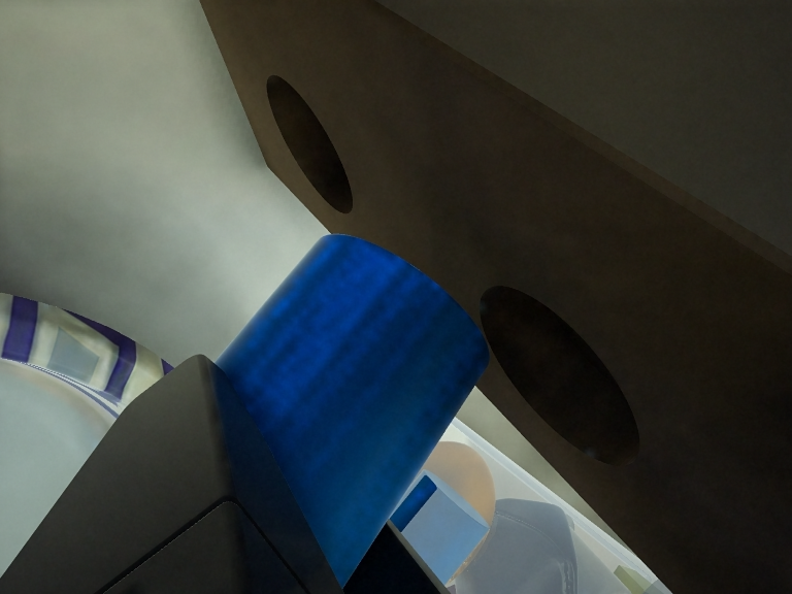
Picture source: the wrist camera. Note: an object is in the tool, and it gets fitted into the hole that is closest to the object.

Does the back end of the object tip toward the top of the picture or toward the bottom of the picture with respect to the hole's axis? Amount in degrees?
18° down
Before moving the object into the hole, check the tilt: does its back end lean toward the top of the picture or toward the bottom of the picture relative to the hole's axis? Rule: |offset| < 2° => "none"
Down
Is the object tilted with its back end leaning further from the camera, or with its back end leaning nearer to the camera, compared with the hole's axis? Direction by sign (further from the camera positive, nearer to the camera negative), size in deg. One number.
-3
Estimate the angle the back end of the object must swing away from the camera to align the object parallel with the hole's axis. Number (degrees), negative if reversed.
3
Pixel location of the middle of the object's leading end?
[400, 305]
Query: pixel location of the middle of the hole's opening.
[550, 376]
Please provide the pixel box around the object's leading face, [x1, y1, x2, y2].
[317, 231, 491, 369]
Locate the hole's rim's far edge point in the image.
[515, 388]
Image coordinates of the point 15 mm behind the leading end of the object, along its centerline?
[336, 391]
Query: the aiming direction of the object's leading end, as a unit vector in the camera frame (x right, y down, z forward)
[0.57, -0.75, 0.33]
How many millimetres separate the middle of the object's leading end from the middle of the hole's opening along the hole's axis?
12 mm
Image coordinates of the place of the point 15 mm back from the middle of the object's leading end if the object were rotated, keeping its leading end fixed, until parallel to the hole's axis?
[311, 366]
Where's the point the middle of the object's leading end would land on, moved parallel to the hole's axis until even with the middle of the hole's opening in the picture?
[464, 261]
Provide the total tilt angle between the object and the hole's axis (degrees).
18
